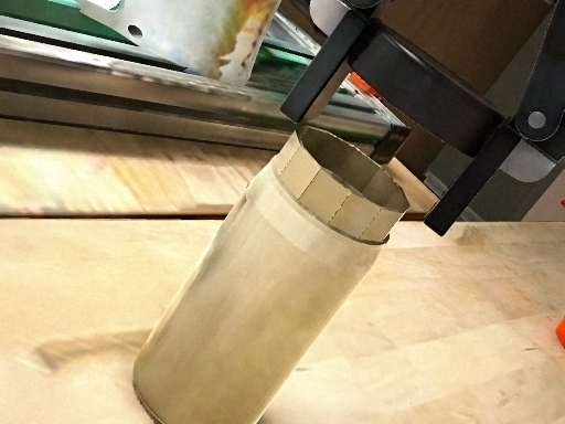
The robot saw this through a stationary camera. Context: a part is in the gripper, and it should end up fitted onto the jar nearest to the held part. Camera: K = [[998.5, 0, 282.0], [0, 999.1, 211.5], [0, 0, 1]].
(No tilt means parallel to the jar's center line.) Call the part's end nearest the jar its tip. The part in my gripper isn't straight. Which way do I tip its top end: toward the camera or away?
Toward the camera.

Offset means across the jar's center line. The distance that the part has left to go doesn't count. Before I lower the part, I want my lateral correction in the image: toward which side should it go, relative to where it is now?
The left.

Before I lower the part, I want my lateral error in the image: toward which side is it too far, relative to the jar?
The right.

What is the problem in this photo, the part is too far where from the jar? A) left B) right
B
